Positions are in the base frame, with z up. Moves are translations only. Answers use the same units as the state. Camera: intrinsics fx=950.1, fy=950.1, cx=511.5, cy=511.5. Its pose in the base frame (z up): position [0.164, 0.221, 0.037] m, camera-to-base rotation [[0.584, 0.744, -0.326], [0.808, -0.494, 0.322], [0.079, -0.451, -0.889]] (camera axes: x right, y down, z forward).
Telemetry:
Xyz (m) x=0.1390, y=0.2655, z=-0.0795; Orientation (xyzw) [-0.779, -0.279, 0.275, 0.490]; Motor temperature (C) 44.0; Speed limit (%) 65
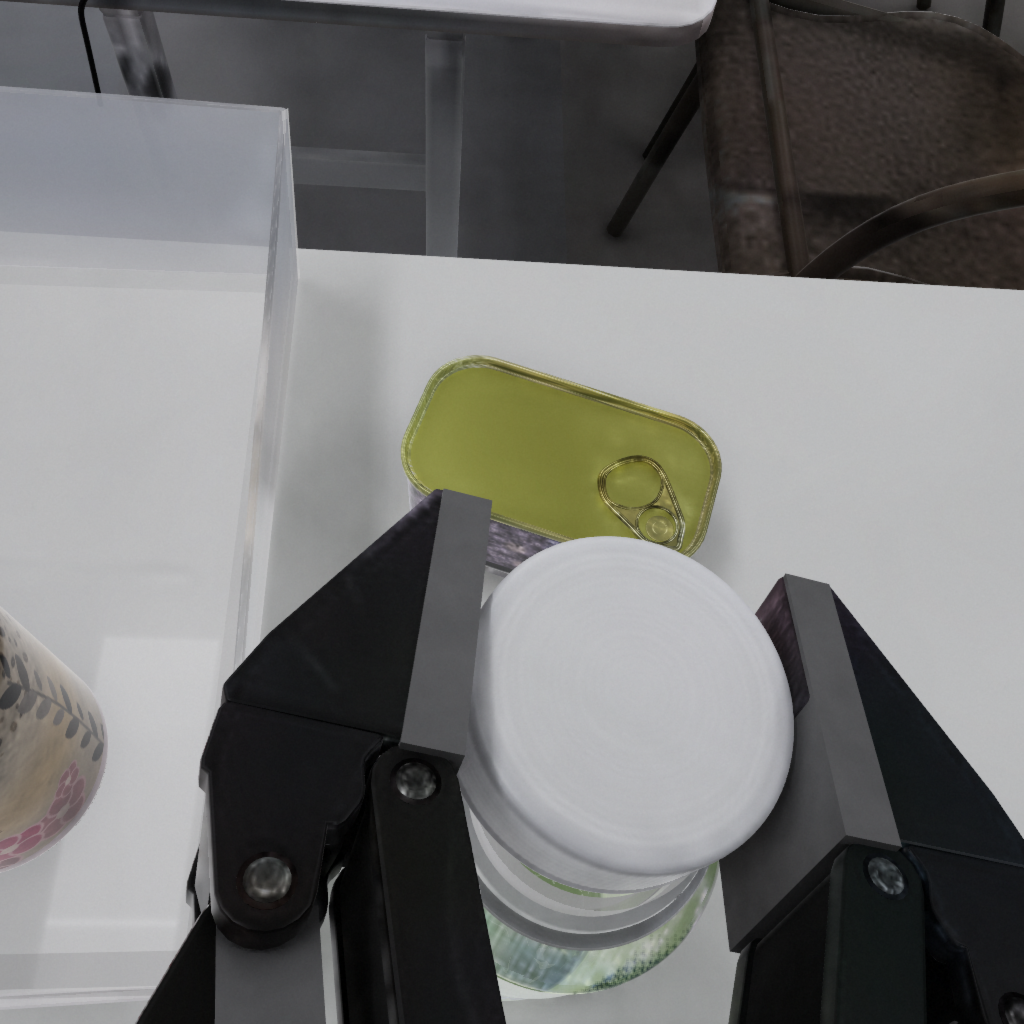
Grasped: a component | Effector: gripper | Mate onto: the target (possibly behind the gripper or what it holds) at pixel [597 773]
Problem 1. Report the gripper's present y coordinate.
0.2655 m
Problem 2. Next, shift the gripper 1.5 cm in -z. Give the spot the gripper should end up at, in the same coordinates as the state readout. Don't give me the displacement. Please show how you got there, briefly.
Now at x=0.1390, y=0.2655, z=-0.0795
Move by x=0.0000, y=0.0000, z=-0.0150
x: 0.1390 + 0.0000 = 0.1390
y: 0.2655 + 0.0000 = 0.2655
z: -0.0795 - 0.0150 = -0.0945
So: x=0.1390, y=0.2655, z=-0.0945
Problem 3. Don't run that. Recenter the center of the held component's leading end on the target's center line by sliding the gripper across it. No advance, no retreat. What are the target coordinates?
x=0.1424, y=0.2659, z=-0.0795
